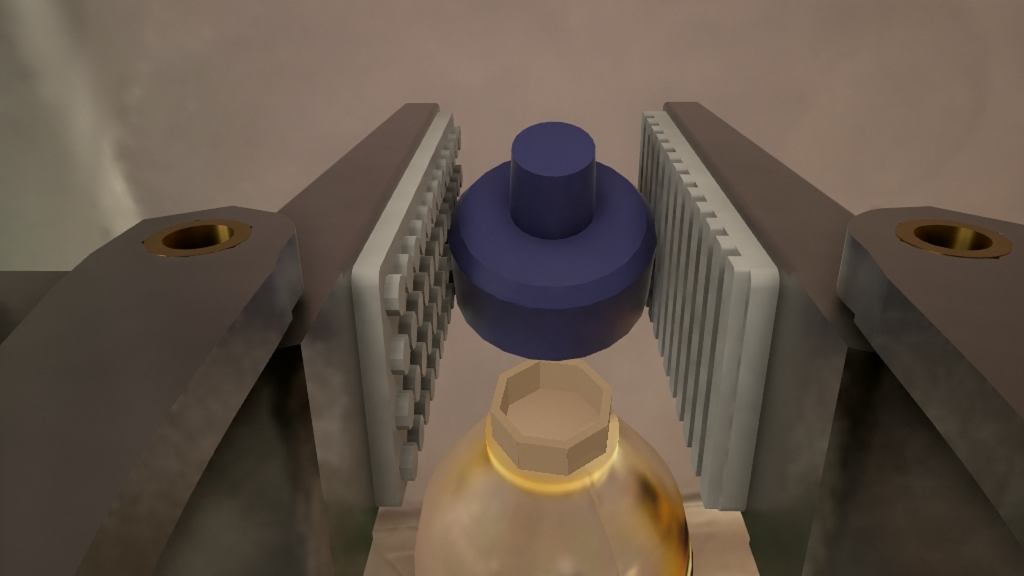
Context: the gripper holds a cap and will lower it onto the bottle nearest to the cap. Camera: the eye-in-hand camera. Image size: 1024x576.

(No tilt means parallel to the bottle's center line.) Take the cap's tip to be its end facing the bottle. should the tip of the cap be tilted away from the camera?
no
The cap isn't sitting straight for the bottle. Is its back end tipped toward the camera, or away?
Toward
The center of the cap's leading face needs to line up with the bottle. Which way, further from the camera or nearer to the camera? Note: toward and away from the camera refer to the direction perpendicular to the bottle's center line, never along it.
further
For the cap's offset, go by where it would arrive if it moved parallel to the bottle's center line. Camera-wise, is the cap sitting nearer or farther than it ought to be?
nearer
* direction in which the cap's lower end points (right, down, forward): [0.03, 0.64, 0.77]
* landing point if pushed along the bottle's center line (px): (551, 424)
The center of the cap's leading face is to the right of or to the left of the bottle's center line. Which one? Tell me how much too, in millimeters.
left, 0.1 mm
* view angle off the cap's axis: 40°
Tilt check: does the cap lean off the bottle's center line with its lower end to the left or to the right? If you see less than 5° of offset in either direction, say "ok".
ok
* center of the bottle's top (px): (552, 398)
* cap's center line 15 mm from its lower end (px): (552, 195)
